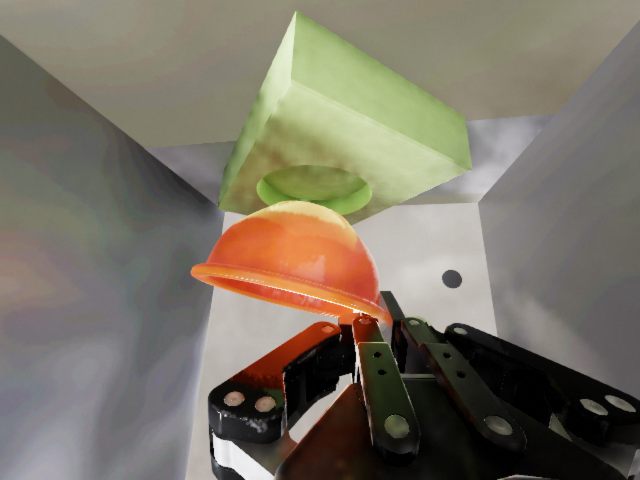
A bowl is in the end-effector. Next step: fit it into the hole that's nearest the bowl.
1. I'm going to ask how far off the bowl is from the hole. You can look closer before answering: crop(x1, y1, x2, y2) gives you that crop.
crop(110, 40, 430, 360)
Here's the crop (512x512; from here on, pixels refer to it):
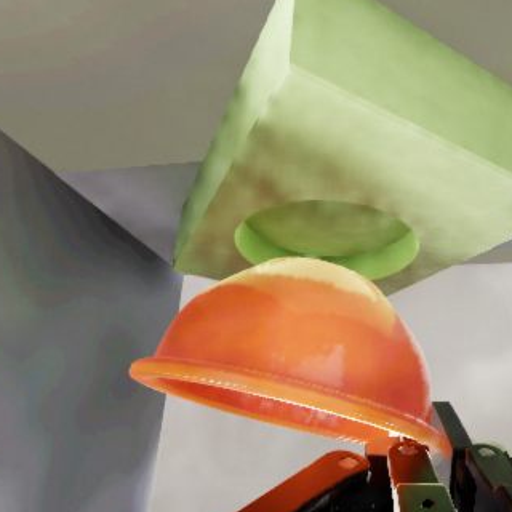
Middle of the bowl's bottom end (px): (321, 287)
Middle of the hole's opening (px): (326, 250)
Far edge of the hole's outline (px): (325, 283)
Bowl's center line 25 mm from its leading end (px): (305, 346)
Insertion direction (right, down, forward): [0.04, -0.96, 0.29]
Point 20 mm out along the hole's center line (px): (324, 292)
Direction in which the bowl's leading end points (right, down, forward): [0.22, -0.92, 0.32]
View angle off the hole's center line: 64°
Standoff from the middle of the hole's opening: 23.6 mm
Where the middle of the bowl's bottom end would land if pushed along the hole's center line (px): (323, 233)
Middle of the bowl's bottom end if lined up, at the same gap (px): (324, 300)
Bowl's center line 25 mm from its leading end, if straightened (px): (318, 348)
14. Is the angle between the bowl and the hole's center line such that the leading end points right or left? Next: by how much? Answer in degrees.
11° right
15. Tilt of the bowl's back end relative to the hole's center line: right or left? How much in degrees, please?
11° left
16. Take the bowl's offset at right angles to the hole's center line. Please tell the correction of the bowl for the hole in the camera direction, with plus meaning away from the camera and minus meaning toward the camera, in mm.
+15.3 mm
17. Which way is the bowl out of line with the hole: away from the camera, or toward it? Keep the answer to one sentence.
It is out of line toward the camera.
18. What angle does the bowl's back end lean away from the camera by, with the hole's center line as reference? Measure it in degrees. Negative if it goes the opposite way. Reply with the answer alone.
-1
